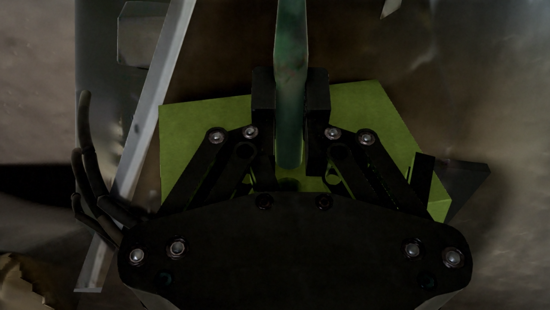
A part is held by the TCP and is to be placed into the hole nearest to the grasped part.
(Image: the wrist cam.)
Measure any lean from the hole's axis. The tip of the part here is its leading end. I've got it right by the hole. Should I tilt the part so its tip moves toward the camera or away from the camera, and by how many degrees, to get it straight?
Tip away from the camera, 5°
